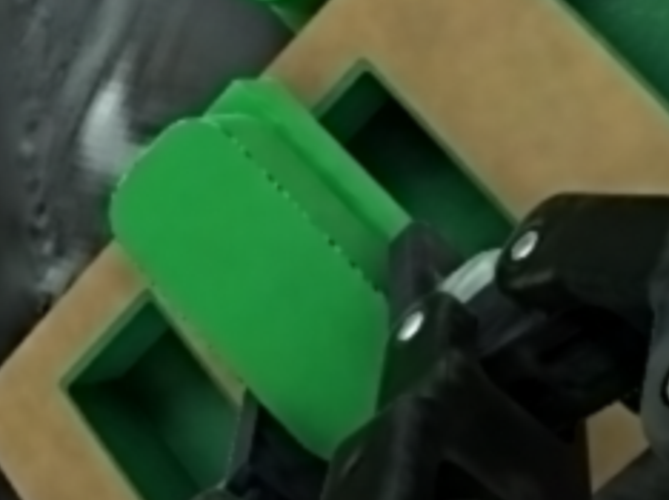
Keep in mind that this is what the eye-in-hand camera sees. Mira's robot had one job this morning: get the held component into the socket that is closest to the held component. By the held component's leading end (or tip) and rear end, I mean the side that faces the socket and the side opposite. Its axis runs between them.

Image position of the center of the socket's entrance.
(416, 244)
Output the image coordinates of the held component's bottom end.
(333, 254)
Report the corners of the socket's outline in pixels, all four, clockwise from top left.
(367, 68), (591, 312), (464, 426), (259, 182)
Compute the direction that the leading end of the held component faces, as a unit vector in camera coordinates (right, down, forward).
[0.33, -0.08, 0.94]
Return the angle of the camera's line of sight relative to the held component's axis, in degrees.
19
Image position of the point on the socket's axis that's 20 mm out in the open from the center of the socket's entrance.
(378, 246)
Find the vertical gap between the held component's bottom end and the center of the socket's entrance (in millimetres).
10
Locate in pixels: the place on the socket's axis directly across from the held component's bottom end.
(397, 245)
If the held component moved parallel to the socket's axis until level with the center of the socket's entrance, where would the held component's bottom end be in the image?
(354, 253)
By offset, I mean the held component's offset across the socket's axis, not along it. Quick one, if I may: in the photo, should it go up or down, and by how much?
Up, 1 mm
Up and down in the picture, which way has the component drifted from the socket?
Down
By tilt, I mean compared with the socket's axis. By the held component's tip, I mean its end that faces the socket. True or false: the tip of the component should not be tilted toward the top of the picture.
True
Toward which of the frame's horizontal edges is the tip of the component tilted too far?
Toward the top edge
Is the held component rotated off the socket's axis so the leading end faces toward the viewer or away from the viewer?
Away
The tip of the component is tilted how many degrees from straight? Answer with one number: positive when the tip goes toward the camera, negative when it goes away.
-6°
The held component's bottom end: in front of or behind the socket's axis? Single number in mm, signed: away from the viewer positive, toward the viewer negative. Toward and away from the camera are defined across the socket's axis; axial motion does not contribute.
13
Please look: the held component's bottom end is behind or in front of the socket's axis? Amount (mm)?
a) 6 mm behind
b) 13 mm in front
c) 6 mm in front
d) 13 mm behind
d
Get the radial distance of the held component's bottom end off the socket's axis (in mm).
13
